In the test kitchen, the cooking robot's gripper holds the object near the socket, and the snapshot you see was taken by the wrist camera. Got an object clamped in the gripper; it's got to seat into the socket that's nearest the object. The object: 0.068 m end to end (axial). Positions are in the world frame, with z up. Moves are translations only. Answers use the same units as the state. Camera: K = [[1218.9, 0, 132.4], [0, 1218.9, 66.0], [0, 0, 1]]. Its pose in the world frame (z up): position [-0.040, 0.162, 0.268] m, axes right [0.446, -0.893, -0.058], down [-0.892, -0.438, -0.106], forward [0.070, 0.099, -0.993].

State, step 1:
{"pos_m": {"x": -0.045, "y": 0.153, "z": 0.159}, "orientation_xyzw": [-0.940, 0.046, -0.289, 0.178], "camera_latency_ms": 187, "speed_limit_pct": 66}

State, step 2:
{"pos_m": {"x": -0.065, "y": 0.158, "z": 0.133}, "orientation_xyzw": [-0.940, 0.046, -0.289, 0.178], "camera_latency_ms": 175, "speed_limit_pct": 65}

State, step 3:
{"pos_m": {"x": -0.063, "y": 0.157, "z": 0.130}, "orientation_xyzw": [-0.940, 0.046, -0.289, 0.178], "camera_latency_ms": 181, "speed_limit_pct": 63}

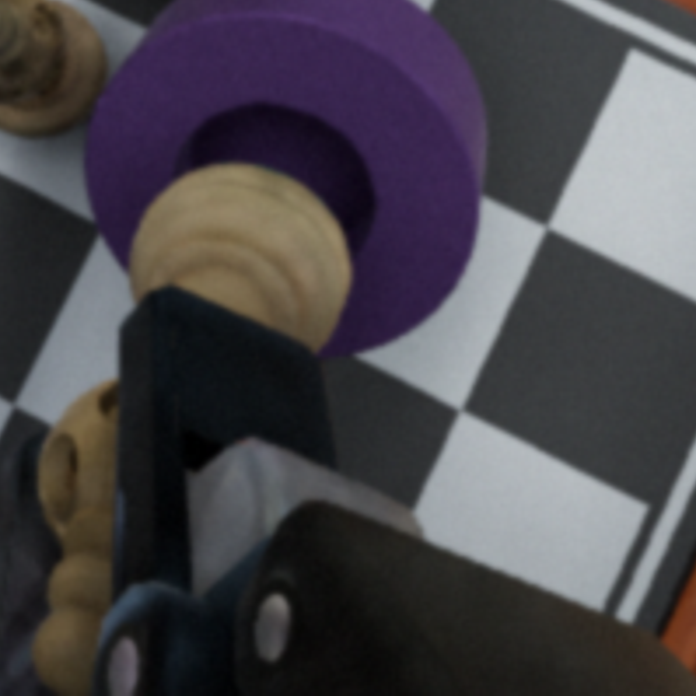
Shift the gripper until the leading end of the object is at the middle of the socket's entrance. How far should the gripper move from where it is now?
{"x": 0.009, "y": -0.001, "z": -0.018}
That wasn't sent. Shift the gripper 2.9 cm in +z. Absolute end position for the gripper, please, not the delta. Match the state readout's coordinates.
{"x": -0.063, "y": 0.157, "z": 0.159}
